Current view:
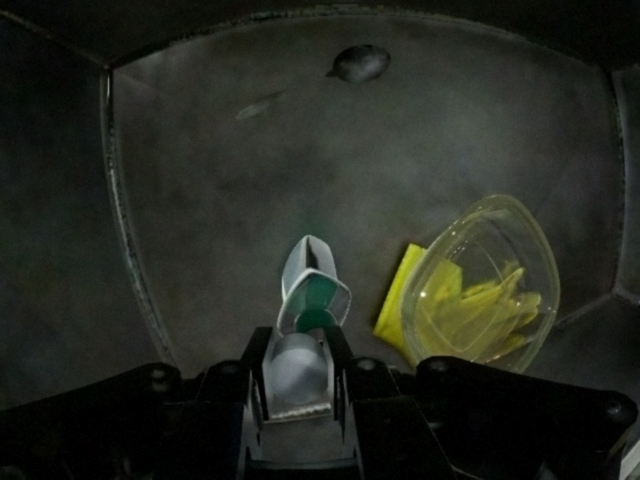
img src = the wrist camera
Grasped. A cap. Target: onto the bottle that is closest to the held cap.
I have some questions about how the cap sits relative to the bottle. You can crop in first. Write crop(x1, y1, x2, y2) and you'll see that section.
crop(220, 260, 380, 420)
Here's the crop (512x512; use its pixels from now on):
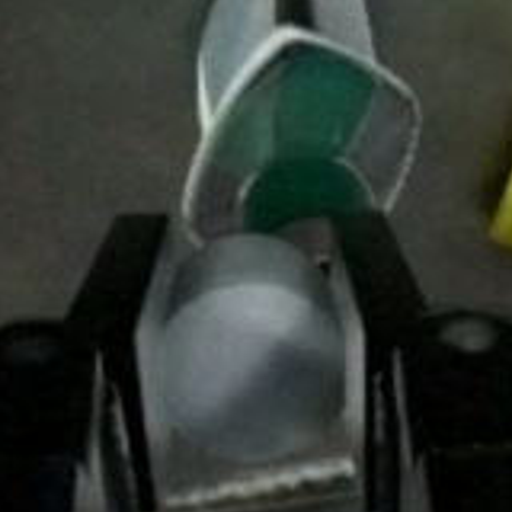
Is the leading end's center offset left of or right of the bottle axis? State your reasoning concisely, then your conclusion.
Leading end at x=248, y=316, bottle at x=316, y=274
Gap along the axis ≈ 6.5 mm
Pushed straight on, it lands at x=247, y=288
Its miss has a component of 70.4 px left
Scale that way ≈ 7.39 px/mm
Offset = 70.4 / 7.39 = 9.5 mm
Answer: Left
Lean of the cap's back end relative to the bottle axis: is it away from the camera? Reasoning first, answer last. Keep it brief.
Leading end at x=248, y=316
10 mm back along its center line: x=250, y=346
If it were straight, that would be at x=251, y=364
The difference has a component of 16.0 px toward the camera
At about 6.27 px/mm, that's 16.0 / 6.27 = 2.6 mm
Its back end leans asin(2.6 / 10) = 15° that way, so its leading end points away from the camera
Answer: No
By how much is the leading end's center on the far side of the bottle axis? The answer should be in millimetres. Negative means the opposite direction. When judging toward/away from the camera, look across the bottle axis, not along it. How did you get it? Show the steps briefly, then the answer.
Leading end at x=248, y=316, bottle at x=316, y=274
Gap along the axis ≈ 6.5 mm
Pushed straight on, it lands at x=247, y=288
Its miss has a component of 7.3 px away from the camera
Scale that way ≈ 5.92 px/mm
Offset = 7.3 / 5.92 = 1.2 mm
Answer: 1.2
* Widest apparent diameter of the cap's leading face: 177 px
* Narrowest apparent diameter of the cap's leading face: 158 px
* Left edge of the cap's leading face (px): x=161, y=322
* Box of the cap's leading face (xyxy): [160, 233, 336, 392]
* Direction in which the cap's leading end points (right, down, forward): [-0.09, 0.04, 0.99]
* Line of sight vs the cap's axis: 22°
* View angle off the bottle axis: 35°
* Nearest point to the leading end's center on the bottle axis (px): x=321, y=301
